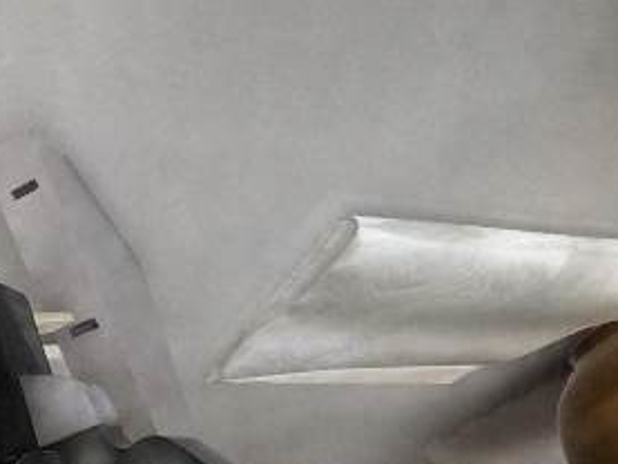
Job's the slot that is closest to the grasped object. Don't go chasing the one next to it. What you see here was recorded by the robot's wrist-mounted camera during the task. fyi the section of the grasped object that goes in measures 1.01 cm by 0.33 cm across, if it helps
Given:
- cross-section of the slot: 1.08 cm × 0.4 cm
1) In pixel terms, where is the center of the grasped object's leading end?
[60, 322]

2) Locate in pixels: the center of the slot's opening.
[83, 327]

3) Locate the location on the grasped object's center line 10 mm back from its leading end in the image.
[51, 323]

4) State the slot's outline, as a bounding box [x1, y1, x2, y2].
[67, 316, 98, 338]

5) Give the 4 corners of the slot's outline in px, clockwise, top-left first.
[67, 328], [94, 316], [98, 327], [72, 338]

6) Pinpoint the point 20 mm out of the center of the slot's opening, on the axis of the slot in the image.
[65, 330]

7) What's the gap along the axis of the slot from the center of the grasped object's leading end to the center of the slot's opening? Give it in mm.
Unclear at this size: about 5 to 26 mm. A closer look would help.

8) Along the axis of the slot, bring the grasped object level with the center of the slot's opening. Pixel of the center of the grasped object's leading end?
[71, 321]

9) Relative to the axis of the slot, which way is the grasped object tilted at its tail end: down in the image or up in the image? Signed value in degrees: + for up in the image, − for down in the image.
1

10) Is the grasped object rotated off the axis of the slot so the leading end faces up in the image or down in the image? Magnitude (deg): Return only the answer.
1° down

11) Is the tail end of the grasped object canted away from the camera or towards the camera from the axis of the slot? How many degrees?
1° towards

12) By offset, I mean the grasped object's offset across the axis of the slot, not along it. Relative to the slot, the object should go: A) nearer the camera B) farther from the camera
A

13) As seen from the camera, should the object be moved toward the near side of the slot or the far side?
near

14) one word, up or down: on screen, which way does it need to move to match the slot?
down

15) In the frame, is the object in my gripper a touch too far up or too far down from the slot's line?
up
